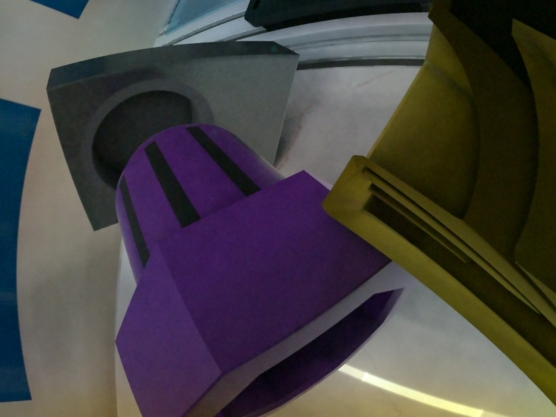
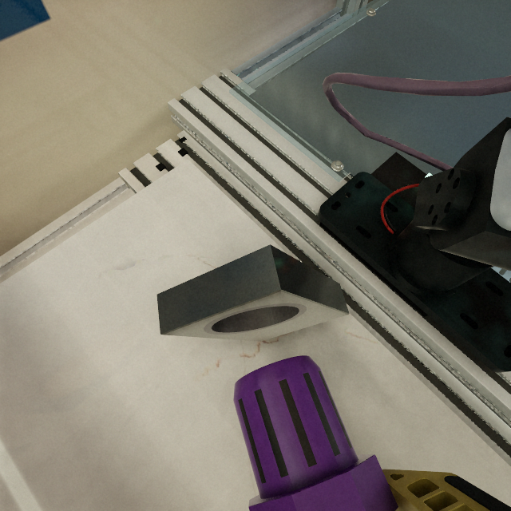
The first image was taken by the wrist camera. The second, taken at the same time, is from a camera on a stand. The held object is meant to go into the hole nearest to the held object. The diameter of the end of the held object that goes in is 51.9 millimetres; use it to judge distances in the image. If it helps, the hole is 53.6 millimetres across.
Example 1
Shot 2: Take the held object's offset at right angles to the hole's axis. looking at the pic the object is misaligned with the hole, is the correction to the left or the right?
to the left

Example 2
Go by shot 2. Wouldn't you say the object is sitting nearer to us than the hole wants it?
No

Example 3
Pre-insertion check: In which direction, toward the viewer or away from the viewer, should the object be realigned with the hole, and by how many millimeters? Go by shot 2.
Toward the viewer, 2.6 mm

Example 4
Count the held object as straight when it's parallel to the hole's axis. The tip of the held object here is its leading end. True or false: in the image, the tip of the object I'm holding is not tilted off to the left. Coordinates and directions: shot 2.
False

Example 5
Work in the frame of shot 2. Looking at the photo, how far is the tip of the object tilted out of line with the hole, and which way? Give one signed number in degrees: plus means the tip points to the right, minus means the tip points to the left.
-7.6°

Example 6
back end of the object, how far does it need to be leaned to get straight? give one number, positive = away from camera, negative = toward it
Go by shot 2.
+6.3°
